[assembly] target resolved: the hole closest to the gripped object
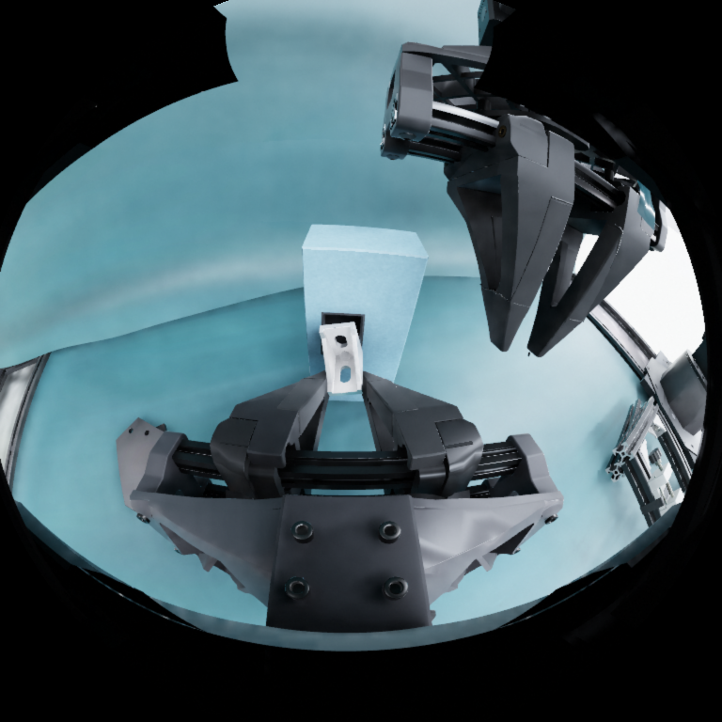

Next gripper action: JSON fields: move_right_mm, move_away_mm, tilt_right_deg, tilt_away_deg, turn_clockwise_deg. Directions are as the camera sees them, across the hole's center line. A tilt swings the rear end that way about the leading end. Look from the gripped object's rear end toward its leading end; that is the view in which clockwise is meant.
{"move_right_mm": 0.0, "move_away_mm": 2.6, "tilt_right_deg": -1, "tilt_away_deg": -8, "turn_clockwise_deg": 13}
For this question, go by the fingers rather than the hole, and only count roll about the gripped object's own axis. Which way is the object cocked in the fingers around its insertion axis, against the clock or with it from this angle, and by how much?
Against the clock, 11°
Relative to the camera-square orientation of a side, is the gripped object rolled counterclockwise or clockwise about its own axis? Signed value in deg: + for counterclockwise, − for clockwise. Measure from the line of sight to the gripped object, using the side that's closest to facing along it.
12
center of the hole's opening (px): [342, 336]
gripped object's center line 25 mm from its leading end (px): [340, 378]
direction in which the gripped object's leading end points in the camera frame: [-0.02, -0.83, 0.56]
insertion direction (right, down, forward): [-0.02, -0.75, 0.67]
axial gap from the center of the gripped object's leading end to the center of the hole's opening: 5.9 mm
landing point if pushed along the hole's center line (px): [342, 332]
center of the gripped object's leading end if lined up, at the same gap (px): [341, 343]
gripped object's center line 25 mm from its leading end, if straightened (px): [340, 374]
